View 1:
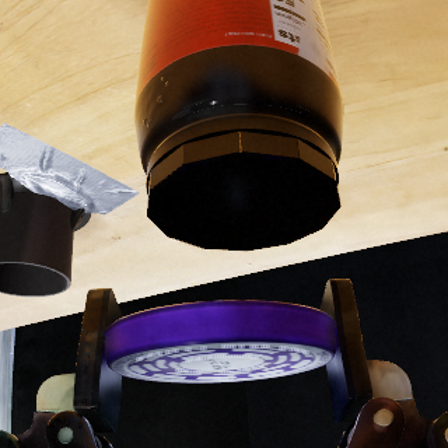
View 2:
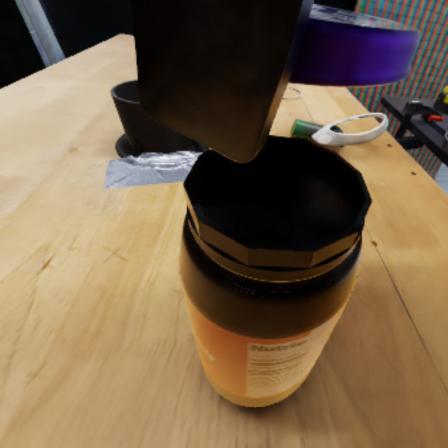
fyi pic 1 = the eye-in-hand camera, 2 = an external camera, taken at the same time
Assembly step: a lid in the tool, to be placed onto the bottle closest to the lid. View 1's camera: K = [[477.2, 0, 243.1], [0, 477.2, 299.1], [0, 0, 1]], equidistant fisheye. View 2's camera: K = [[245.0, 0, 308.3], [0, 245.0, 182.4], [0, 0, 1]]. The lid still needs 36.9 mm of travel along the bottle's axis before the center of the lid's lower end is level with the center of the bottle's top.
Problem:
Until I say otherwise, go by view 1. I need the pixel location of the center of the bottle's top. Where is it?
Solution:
(244, 210)
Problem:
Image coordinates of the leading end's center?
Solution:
(220, 335)
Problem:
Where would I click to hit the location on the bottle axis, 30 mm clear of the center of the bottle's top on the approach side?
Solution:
(249, 304)
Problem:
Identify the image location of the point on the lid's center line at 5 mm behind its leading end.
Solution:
(221, 352)
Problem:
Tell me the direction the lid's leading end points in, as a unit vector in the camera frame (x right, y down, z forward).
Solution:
[-0.06, -0.95, 0.30]
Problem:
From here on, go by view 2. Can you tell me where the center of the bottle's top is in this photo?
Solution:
(282, 177)
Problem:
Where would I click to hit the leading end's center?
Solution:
(285, 45)
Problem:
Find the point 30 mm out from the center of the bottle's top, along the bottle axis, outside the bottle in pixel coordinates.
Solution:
(295, 85)
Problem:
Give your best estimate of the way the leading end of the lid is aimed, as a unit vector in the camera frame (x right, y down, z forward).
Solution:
[-0.14, 0.78, 0.61]
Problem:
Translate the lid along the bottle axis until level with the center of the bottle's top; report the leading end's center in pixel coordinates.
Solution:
(274, 159)
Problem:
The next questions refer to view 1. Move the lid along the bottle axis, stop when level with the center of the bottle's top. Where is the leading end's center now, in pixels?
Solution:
(216, 221)
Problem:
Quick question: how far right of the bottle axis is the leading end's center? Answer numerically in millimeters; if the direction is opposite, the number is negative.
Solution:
-9
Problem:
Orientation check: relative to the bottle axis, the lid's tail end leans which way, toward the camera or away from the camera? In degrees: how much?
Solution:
away, 1.4°
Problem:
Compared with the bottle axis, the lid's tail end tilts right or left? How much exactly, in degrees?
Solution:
right, 0.6°
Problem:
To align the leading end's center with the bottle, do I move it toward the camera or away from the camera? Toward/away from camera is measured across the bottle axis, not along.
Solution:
toward
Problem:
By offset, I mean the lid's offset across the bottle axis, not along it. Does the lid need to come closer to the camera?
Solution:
Yes.
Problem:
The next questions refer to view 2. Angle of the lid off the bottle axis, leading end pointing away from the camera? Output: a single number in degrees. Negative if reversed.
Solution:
0.2
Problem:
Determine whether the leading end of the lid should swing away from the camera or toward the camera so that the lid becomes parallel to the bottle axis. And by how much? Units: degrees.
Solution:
toward, 0.2°
